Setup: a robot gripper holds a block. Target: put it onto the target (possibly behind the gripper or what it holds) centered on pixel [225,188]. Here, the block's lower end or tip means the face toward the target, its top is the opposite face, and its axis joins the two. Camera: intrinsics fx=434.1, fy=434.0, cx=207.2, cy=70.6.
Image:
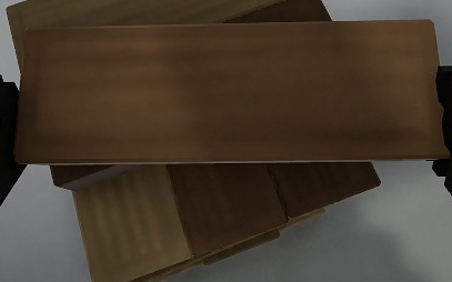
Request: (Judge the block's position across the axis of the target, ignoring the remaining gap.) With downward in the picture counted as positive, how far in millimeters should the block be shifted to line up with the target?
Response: +13.5 mm

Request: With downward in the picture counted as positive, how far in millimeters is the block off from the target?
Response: -13.5 mm

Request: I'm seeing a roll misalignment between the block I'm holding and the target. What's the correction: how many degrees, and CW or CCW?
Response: 19° CCW

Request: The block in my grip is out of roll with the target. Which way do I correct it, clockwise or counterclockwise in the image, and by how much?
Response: Counterclockwise, by 19°.

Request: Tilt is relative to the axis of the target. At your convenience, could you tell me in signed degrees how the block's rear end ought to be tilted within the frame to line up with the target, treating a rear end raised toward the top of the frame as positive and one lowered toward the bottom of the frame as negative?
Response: +7°

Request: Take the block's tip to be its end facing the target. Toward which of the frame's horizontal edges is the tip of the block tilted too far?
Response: Toward the top edge

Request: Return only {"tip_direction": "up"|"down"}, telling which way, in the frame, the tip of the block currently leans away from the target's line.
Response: {"tip_direction": "up"}
